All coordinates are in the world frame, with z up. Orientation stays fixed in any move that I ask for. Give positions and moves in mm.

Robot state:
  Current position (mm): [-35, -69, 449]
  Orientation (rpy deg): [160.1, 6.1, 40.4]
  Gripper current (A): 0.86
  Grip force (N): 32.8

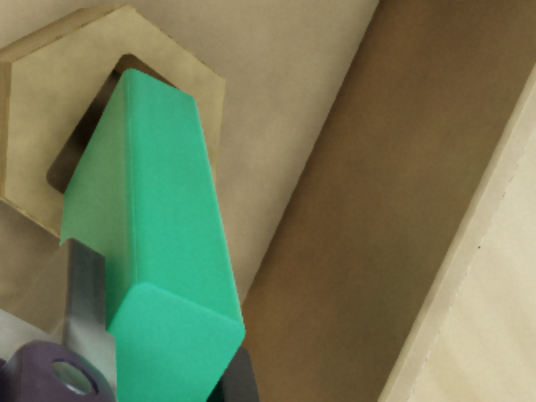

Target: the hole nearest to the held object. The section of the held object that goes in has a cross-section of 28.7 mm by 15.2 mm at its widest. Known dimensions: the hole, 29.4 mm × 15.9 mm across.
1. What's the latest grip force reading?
32.8 N
